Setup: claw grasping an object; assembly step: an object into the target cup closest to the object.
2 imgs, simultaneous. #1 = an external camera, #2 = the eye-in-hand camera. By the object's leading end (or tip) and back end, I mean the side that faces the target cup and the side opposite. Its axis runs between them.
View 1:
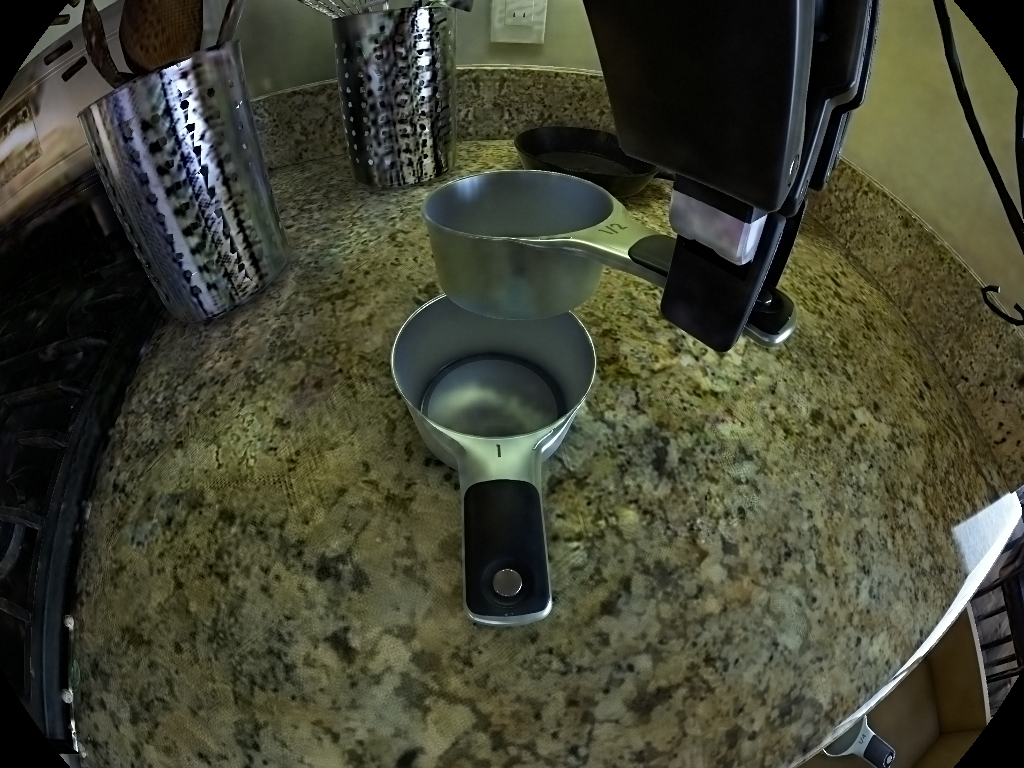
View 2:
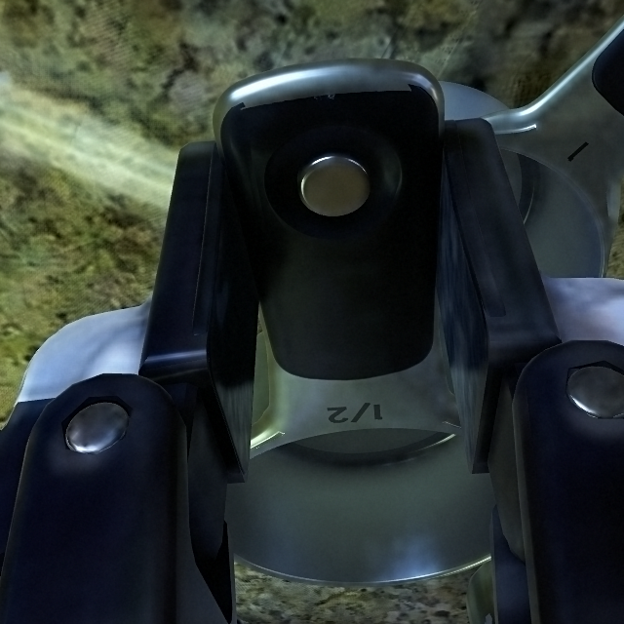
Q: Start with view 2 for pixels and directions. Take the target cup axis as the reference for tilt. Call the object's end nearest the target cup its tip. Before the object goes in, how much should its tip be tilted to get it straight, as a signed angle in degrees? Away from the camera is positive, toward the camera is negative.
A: +6°
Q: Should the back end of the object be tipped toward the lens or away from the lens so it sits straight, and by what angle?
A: Toward the lens, 6°
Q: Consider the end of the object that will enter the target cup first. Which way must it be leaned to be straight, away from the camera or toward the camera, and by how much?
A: Away from the camera, 6°
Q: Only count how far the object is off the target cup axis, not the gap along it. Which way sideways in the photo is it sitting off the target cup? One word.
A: left
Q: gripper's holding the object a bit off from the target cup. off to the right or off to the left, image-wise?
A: to the left
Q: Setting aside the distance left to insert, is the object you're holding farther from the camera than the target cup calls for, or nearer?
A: Farther
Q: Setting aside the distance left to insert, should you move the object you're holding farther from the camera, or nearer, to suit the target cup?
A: Nearer
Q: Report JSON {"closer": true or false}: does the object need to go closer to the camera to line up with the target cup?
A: {"closer": true}
